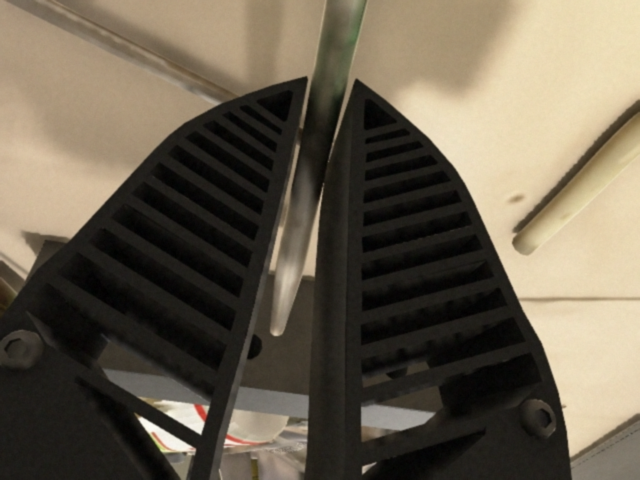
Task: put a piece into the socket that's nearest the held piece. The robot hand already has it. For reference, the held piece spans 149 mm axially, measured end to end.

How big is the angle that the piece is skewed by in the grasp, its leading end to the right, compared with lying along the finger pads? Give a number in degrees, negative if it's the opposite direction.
0
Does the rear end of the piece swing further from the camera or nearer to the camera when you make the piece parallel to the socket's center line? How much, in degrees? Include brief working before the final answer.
Leading end at (276, 329)
50 mm back along its center line: (297, 233)
If it were straight, that would be at (298, 233)
The difference has a component of 0.6 px further from the camera
At about 4.15 px/mm, that's 0.6 / 4.15 = 0.1 mm
Its rear end leans asin(0.1 / 50) = 0° that way
Answer: 0°
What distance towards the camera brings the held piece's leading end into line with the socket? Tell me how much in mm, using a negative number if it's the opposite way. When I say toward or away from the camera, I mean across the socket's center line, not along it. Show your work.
Leading end at (276, 329), socket at (248, 346)
Gap along the axis ≈ 28.9 mm
Pushed straight in, it lands at (269, 361)
Its miss has a component of 12.7 px nearer to the camera
Scale that way ≈ 2.87 px/mm
Offset = 12.7 / 2.87 = 4.4 mm
Answer: -4.4
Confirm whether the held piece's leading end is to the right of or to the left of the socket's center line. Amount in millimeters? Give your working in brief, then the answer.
Leading end at (276, 329), socket at (248, 346)
Gap along the axis ≈ 28.9 mm
Pushed straight in, it lands at (269, 361)
Its miss has a component of 22.9 px to the right
Scale that way ≈ 2.96 px/mm
Offset = 22.9 / 2.96 = 7.7 mm
Answer: right, 7.7 mm
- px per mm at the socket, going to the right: 3.0
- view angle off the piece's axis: 23°
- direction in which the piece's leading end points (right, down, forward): [-0.16, 0.54, 0.83]
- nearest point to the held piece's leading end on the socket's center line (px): (252, 311)
